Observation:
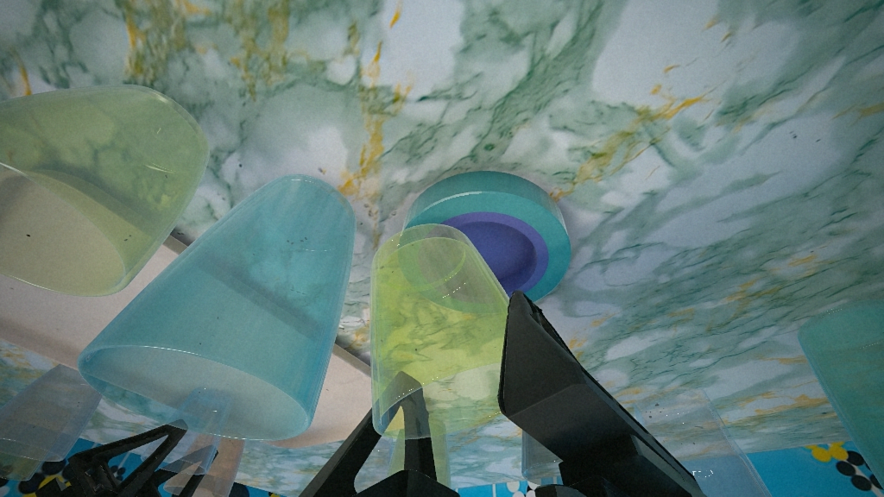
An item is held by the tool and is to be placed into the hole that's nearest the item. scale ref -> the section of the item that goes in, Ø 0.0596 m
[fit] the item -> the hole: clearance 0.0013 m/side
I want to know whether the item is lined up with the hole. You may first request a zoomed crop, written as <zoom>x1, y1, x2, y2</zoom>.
<zoom>180, 47, 630, 497</zoom>
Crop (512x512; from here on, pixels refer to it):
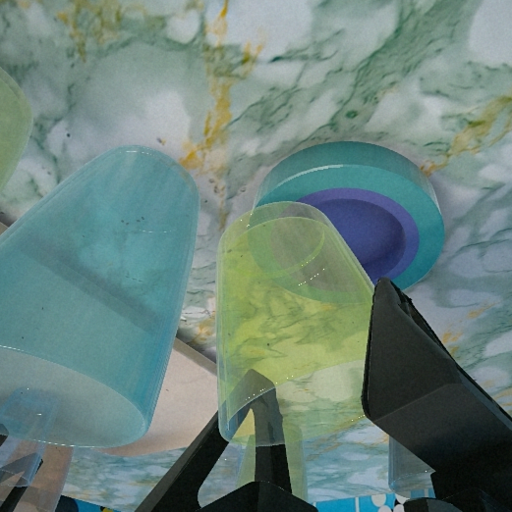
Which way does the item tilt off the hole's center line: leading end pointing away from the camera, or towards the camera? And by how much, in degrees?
Towards, 5°
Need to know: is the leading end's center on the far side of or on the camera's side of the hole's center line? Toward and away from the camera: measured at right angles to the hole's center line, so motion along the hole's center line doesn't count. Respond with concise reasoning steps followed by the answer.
Leading end at [274, 241], hole at [343, 246]
Gap along the axis ≈ 9.3 mm
Pushed straight in, it lands at [276, 228]
Its miss has a component of 13.0 px towards the camera
Scale that way ≈ 1.42 px/mm
Offset = 13.0 / 1.42 = 9.2 mm
So: Camera's side
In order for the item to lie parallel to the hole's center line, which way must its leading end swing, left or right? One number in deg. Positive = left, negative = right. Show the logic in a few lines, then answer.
Leading end at [274, 241]
50 mm back along its center line: [303, 333]
If it were straight, that would be at [259, 332]
The difference has a component of 43.5 px right
At about 2.54 px/mm, that's 43.5 / 2.54 = 17.1 mm
Its back end leans asin(17.1 / 50) = 20° that way, so its leading end points left
So: -20
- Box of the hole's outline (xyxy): [283, 198, 406, 285]
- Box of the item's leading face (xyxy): [217, 199, 328, 276]
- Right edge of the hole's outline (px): [404, 250]
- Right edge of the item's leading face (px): [328, 231]
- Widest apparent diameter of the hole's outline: 123 px
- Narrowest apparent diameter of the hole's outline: 86 px
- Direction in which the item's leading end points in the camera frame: [-0.27, -0.72, 0.64]
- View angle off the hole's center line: 46°
